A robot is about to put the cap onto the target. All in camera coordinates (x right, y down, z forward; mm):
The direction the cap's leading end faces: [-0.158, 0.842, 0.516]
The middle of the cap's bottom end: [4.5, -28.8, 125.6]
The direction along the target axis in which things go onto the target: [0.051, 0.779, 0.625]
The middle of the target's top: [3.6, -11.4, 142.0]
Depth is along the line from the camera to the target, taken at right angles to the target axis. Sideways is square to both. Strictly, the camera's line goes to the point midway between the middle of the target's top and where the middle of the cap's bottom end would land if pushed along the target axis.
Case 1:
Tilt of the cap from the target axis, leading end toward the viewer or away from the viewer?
Toward

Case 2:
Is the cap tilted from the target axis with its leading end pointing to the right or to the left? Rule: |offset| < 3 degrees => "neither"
Left

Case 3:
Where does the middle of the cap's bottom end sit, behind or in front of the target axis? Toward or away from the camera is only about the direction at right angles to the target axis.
In front
